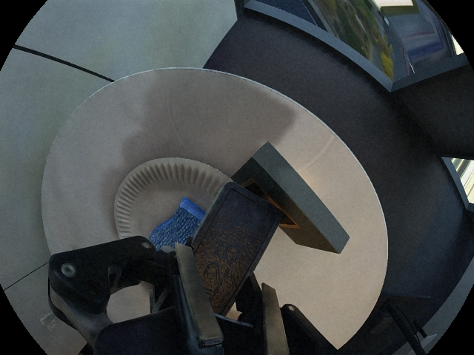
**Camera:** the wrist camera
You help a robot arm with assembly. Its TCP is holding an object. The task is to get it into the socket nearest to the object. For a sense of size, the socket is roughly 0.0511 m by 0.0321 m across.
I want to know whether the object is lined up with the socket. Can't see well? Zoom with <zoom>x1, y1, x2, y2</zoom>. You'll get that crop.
<zoom>110, 70, 350, 310</zoom>
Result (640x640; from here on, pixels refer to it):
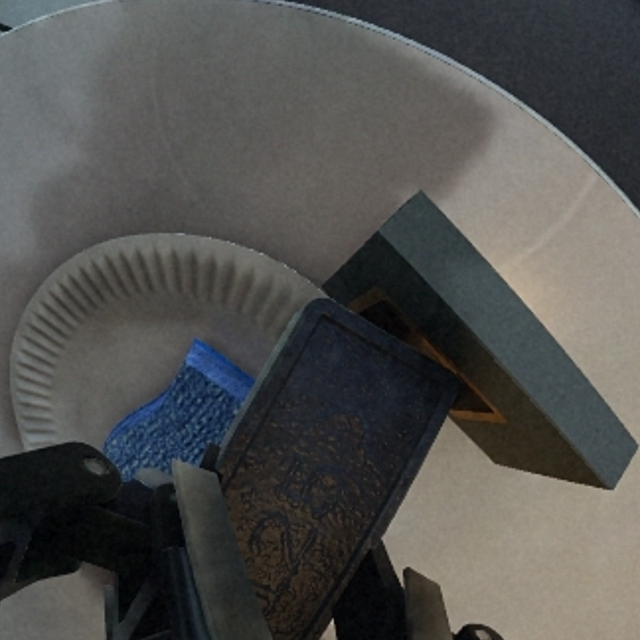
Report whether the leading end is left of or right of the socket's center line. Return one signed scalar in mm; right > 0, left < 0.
-15.2
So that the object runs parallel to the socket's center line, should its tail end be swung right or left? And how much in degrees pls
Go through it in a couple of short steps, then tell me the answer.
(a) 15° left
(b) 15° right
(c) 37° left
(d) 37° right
Leading end at (378, 338)
50 mm back along its center line: (299, 484)
If it were straight, that would be at (262, 459)
The difference has a component of 43.5 px right
At about 3.44 px/mm, that's 43.5 / 3.44 = 12.6 mm
Its tail end leans asin(12.6 / 50) = 15° that way, so its leading end points left
=> a
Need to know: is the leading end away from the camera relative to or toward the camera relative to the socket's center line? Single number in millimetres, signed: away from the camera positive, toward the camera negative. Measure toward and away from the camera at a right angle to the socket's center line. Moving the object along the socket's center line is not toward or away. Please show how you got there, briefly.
Leading end at (378, 338), socket at (422, 361)
Gap along the axis ≈ 8.3 mm
Pushed straight in, it lands at (396, 320)
Its miss has a component of 13.0 px toward the camera
Scale that way ≈ 1.0 px/mm
Offset = 13.0 / 1.0 = 13.0 mm
=> -13.0
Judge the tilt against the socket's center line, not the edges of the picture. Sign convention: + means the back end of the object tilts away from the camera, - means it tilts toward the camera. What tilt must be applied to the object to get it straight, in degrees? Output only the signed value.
-6
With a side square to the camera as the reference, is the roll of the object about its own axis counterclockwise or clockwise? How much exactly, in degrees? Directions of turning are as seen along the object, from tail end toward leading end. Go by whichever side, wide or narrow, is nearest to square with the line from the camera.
Clockwise, 14°
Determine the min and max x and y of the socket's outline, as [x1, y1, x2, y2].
[356, 298, 496, 413]
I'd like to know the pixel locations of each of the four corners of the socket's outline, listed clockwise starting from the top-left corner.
(356, 313), (386, 298), (496, 413), (450, 409)
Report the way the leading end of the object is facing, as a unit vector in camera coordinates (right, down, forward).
[0.48, -0.84, 0.25]
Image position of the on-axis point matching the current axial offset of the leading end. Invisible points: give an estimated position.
(406, 379)
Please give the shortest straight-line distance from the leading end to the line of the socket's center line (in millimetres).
20.0 mm
